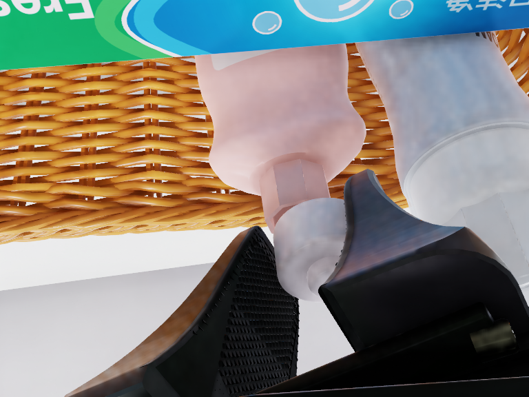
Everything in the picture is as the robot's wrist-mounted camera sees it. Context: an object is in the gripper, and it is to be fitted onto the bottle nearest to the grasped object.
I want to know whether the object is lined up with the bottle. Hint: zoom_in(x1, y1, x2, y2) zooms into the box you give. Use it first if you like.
zoom_in(230, 90, 420, 280)
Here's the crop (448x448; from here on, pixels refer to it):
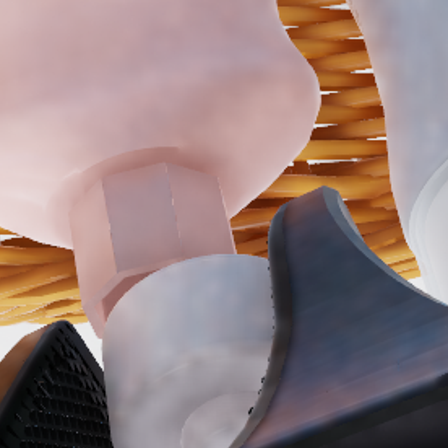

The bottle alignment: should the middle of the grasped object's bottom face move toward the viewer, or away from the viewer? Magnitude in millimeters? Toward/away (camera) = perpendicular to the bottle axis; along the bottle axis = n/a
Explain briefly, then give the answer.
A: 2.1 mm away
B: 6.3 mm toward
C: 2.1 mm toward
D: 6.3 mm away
Leading end at [213, 331], bottle at [164, 304]
Gap along the axis ≈ 8.3 mm
Pushed straight on, it lands at [200, 269]
Its miss has a component of 28.1 px toward the viewer
Scale that way ≈ 4.49 px/mm
Offset = 28.1 / 4.49 = 6.3 mm
Answer: D

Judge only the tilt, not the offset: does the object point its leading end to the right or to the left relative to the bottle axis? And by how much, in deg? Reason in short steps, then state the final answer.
Leading end at [213, 331]
10 mm back along its center line: [226, 399]
If it were straight, that would be at [229, 410]
The difference has a component of 1.2 px to the left
At about 9.36 px/mm, that's 1.2 / 9.36 = 0.1 mm
Its tail end leans asin(0.1 / 10) = 1° that way, so its leading end points to the right
Answer: 1 degree right

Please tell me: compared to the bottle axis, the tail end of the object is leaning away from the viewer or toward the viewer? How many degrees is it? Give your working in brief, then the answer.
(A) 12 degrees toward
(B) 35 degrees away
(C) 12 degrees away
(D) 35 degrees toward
If it were straight, the object would be seen about 60° from end-on
It's seen about 48° from end-on
Its tail end leans 60 - 48 = 12° toward the viewer, so its leading end points away from the viewer
Answer: A
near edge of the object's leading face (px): [199, 250]
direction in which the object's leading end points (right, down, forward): [-0.07, -0.69, 0.72]
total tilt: 13 degrees
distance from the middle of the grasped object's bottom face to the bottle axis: 7.9 mm
